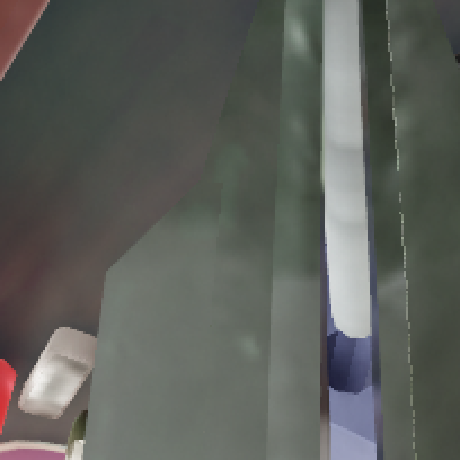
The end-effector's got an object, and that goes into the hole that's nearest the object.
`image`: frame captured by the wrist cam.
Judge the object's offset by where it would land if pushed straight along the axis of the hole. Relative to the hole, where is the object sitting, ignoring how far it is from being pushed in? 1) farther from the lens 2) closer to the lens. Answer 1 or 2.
2
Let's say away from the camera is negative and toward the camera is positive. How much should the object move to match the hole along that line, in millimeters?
-1.7 mm
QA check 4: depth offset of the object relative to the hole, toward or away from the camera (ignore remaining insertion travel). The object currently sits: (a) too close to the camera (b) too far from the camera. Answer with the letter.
a
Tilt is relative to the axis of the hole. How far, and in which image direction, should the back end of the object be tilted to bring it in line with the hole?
7.9° to the right
